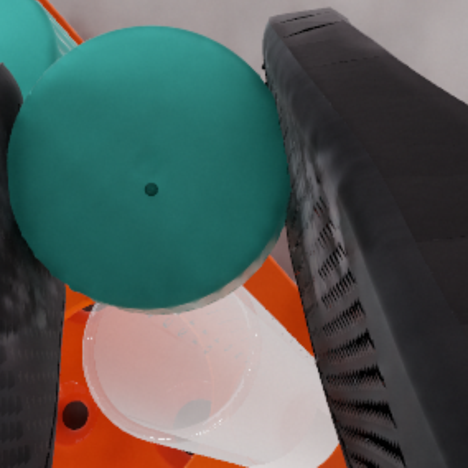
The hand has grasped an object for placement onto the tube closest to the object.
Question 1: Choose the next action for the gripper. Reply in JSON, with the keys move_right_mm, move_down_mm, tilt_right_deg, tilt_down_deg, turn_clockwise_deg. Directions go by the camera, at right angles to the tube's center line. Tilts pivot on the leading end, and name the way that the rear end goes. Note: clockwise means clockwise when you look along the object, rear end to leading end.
{"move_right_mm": -2.8, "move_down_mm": 10.9, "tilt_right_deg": -11, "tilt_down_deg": -11, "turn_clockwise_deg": 0}
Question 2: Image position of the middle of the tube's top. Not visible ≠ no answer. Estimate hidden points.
[169, 344]
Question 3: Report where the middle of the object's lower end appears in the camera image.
[160, 180]
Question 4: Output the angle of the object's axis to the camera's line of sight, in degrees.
9
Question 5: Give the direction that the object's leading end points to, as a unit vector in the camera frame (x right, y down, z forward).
[0.07, 0.23, 0.97]
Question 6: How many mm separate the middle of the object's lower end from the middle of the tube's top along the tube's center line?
13 mm
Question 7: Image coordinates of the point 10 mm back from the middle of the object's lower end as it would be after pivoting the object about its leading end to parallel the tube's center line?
[122, 139]
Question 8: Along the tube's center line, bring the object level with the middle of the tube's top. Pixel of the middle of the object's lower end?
[199, 224]
